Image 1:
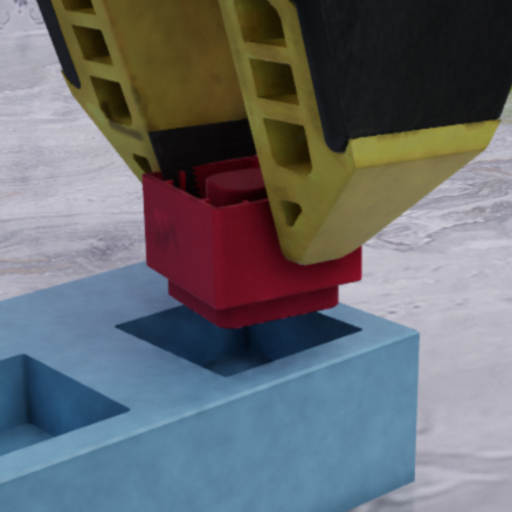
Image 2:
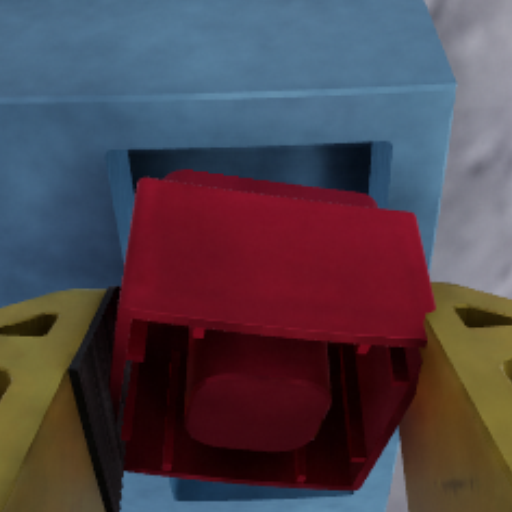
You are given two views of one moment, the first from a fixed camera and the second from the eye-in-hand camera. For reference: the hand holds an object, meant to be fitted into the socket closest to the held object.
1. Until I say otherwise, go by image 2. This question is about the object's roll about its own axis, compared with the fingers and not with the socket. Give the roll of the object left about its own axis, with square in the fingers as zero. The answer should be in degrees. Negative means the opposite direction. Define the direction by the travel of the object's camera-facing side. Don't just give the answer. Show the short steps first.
Across its leading end, its midline runs from (150, 242) to (356, 267)
Square in the fingers, that would run from (150, 255) to (359, 254)
So it's rolled about 11° right
Final answer: -11

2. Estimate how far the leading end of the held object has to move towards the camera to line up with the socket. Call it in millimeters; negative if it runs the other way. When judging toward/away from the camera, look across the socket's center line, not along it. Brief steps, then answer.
Image 2: leading end at (254, 256), socket at (252, 248)
Image 1: leading end at (252, 299), socket at (236, 327)
Let g be the gap along the axis, d the offset away from image 2's camera, and s the offset to the right in image 2
s ≈ 0.3 mm
In image 2 it looks 1.1 mm out along the axis: 0.72 g + 0.7 d = 1.1
In image 1 it looks 5.6 mm out along the axis: 0.93 g - 0.23 d - 0.28 s = 5.6
Solving: g = 5.2 mm, d = -3.8 mm
Final answer: -3.8

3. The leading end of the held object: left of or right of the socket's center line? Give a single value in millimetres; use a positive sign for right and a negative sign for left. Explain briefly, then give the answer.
Leading end at (254, 256), socket at (252, 248)
Gap along the axis ≈ 5.2 mm
Pushed straight in, it lands at (254, 228)
Its miss has a component of 2.0 px right
Scale that way ≈ 7.54 px/mm
Offset = 2.0 / 7.54 = 0.3 mm
Final answer: 0.3

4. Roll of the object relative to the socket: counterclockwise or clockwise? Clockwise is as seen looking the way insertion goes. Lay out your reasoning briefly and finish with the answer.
Across its leading end, its midline runs from (150, 242) to (356, 267)
Matched to the socket, that would run from (150, 257) to (359, 252)
So it's rolled about 12° clockwise
Final answer: Clockwise
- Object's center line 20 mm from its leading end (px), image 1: (249, 201)
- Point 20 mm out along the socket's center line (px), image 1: (235, 231)
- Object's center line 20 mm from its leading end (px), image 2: (255, 384)
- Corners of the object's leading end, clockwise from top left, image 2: (163, 163), (384, 193), (331, 330), (140, 308)
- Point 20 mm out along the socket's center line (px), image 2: (255, 367)
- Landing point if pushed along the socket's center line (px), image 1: (252, 323)
